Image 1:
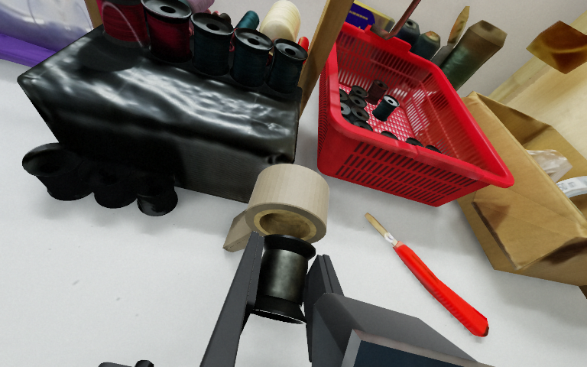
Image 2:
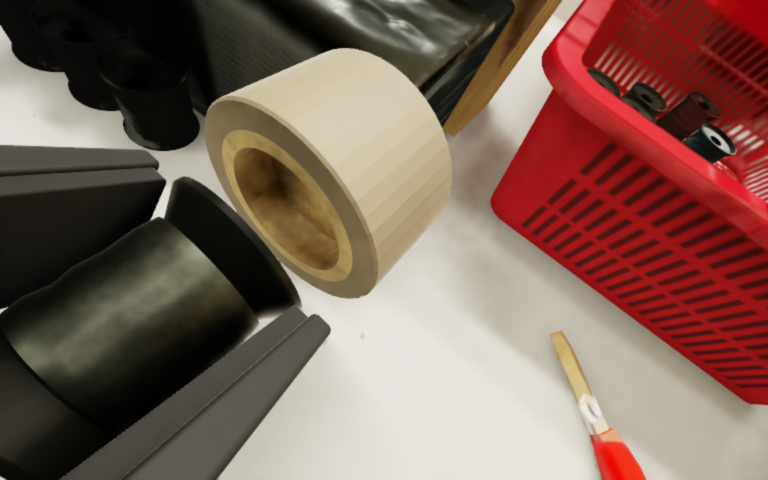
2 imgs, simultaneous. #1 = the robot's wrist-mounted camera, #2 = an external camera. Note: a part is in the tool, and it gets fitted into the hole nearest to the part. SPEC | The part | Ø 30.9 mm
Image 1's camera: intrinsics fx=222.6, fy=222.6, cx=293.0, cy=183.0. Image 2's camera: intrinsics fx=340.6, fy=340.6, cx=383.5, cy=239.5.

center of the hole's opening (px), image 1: [284, 227]
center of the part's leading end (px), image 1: [288, 246]
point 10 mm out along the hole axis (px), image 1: [281, 242]
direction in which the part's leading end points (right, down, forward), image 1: [0.19, -0.79, 0.59]
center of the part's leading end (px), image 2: [240, 250]
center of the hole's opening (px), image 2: [284, 214]
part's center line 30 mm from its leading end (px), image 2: [61, 387]
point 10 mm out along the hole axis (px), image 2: [247, 241]
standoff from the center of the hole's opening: 14.1 mm
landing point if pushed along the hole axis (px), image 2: [297, 208]
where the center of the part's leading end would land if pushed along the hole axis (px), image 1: [292, 224]
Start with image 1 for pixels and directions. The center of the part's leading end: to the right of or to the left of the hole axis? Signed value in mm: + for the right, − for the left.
4.3
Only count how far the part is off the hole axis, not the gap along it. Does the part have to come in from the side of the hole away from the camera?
No
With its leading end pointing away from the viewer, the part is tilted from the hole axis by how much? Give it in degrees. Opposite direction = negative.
-3
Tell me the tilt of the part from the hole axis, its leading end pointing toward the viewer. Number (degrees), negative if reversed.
3
